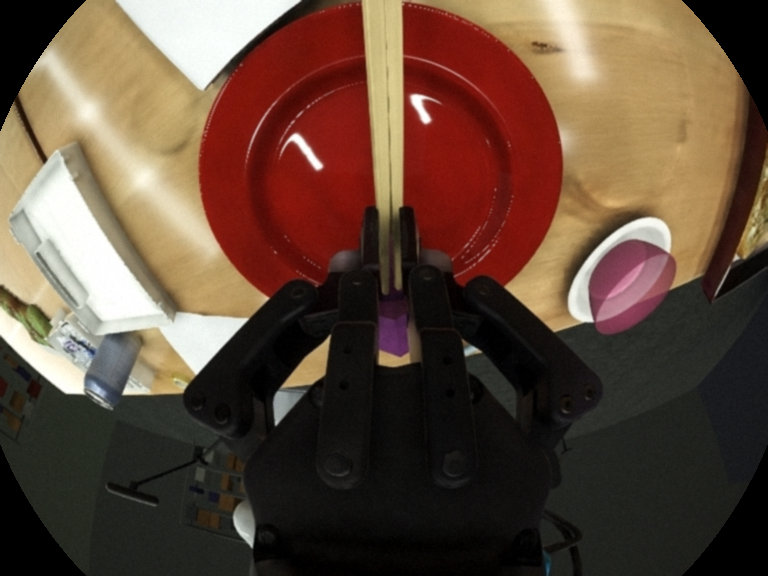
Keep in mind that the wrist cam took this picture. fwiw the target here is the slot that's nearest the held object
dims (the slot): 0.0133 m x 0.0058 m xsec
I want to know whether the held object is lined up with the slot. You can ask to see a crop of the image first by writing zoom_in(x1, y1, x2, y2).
zoom_in(350, 210, 450, 310)
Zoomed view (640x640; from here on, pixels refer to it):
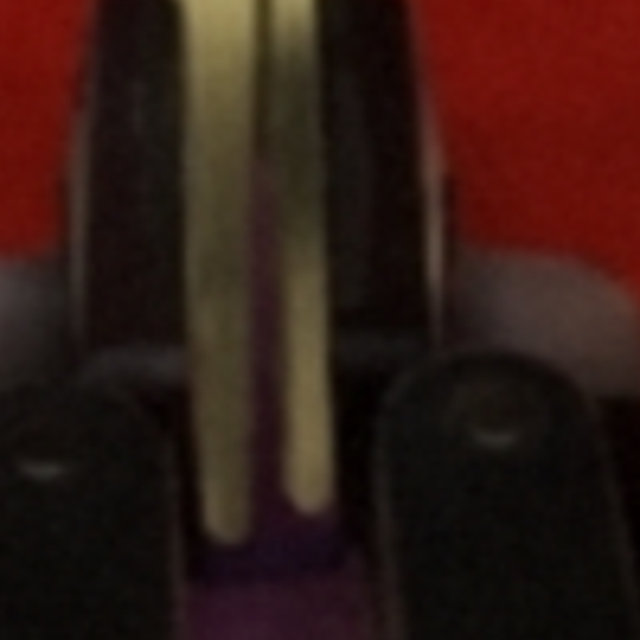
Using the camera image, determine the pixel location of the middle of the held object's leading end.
(268, 511)
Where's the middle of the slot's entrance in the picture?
(270, 557)
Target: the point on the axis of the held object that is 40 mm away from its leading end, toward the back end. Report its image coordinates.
(258, 123)
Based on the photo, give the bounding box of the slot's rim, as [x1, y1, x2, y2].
[194, 526, 346, 588]
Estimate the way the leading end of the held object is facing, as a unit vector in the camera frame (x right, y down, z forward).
[0.04, 0.70, 0.72]
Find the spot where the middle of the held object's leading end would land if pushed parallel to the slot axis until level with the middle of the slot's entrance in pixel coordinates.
(272, 540)
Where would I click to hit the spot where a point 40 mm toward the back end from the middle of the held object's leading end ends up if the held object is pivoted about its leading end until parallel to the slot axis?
(203, 121)
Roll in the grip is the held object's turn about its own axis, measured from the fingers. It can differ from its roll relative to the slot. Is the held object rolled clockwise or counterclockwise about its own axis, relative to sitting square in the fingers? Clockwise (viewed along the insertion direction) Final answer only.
counterclockwise
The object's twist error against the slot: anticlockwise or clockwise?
The twist error is anticlockwise.
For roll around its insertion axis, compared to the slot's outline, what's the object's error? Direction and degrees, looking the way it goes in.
Counterclockwise 23°
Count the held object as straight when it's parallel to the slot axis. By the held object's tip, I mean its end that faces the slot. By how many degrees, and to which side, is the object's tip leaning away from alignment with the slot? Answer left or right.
6 degrees, left
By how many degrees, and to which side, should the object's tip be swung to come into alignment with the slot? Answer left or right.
6 degrees, right
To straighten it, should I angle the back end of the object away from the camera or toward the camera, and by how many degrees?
Away from the camera, 2 degrees
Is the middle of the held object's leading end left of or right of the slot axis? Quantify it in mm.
right, 0.4 mm
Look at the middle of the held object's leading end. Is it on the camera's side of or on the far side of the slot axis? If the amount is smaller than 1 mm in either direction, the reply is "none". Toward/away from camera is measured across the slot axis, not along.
far side
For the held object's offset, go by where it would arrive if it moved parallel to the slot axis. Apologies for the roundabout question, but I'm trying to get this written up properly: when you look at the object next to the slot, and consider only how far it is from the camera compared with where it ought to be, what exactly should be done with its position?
Move it closer to the camera
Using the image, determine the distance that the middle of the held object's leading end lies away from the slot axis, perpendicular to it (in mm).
2.0 mm
